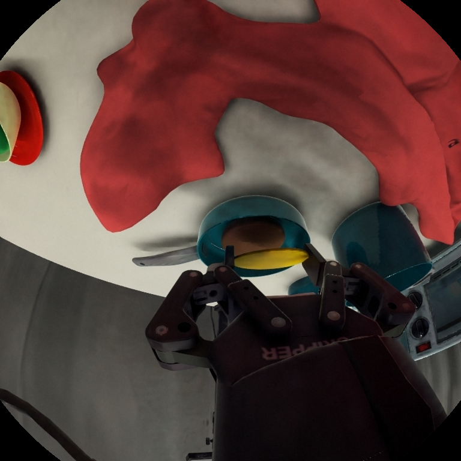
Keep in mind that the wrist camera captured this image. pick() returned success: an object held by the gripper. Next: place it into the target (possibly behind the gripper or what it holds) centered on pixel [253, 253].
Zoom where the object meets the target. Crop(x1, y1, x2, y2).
crop(140, 120, 390, 370)
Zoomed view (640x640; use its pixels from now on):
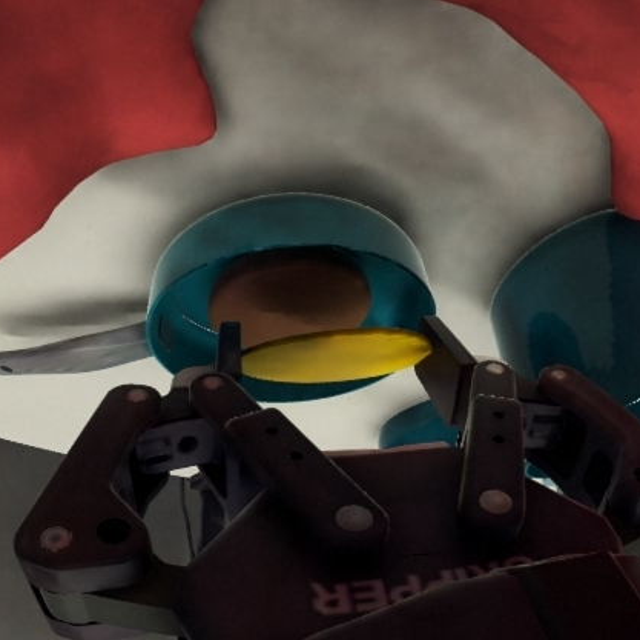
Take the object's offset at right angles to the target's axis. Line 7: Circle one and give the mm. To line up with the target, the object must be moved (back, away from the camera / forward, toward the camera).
Back, away from the camera, 19.7 mm
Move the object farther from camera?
Yes
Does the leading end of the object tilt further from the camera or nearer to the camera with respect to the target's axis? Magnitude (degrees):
nearer, 15°
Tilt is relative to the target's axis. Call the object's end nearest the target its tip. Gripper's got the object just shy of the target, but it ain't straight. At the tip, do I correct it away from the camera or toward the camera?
Away
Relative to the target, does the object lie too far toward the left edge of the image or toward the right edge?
It lies too far toward the right edge.
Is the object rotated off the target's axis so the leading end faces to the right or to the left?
right
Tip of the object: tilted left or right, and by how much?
Right by 2°
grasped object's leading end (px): x=333, y=356
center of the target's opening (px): x=291, y=341
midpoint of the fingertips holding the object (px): x=329, y=337
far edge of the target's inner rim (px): x=300, y=398
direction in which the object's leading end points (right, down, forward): [-0.01, -0.92, 0.38]
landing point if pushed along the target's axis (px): x=327, y=309
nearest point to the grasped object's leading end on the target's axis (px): x=294, y=385
